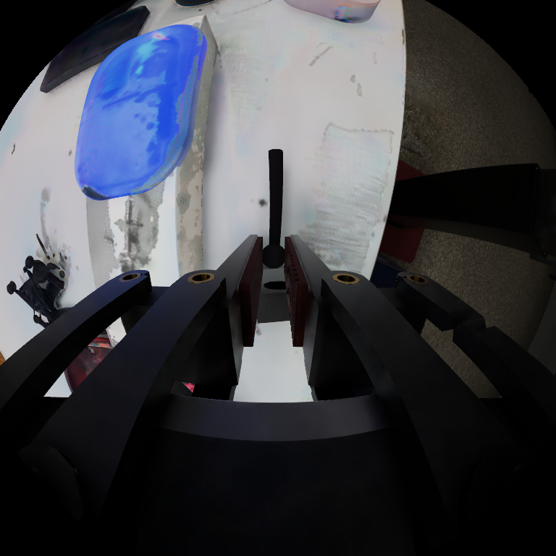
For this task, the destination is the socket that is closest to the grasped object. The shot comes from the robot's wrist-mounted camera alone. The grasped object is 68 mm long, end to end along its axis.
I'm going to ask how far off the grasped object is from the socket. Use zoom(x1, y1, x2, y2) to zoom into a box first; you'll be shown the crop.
zoom(170, 160, 340, 330)
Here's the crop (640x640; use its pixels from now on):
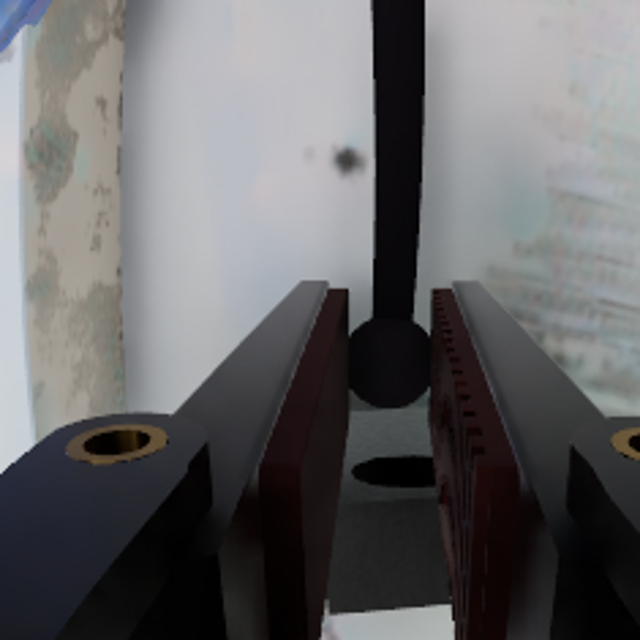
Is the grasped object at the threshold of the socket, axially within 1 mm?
No
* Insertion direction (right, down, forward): [0.01, 0.96, 0.29]
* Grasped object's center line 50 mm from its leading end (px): (390, 77)
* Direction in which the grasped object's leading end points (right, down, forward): [-0.01, 0.95, 0.31]
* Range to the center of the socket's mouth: 12.6 cm
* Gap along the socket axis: 9.5 mm
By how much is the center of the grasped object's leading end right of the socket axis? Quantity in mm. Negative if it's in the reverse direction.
-3.5
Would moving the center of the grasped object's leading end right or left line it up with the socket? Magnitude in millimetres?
Right, 3.5 mm
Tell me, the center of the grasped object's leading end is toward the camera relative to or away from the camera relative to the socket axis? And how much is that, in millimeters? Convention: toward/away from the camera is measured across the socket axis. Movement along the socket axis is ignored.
Away, 1.8 mm
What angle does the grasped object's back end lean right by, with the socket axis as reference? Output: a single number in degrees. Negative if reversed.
0.9
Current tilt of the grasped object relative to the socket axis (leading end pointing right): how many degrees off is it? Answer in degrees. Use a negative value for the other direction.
-0.9
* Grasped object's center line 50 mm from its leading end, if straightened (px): (385, 77)
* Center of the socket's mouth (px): (412, 470)
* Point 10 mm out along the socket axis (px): (412, 408)
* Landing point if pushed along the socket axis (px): (390, 467)
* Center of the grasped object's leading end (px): (389, 408)
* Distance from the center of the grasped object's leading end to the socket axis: 3.9 mm
